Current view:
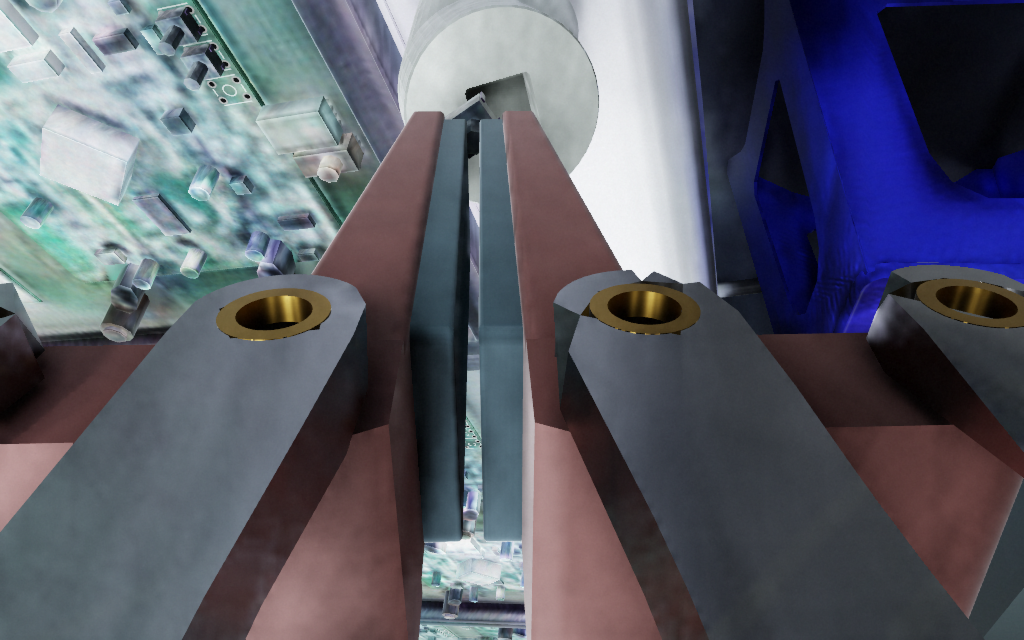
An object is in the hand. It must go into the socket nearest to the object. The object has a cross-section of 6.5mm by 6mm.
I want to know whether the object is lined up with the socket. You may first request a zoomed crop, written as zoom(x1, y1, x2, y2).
zoom(310, 0, 580, 270)
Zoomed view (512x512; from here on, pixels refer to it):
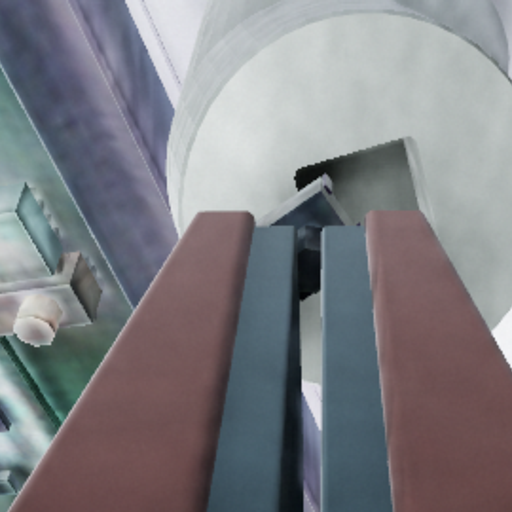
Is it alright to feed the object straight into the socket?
No. Swing the object's tail end 8.9° right and 3.9° up in the image, pivoting on its leading end. Roll it 20.5° clockwise, as seen from its tail end. Shift the object 5.6 mm right. Then slide it straight in.
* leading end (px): [311, 226]
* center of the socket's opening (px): [368, 211]
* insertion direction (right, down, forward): [-0.19, -0.45, 0.87]
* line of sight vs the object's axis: 16.7°
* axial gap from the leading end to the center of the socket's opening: 6.2 mm
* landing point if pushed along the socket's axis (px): [299, 208]
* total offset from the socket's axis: 5.6 mm
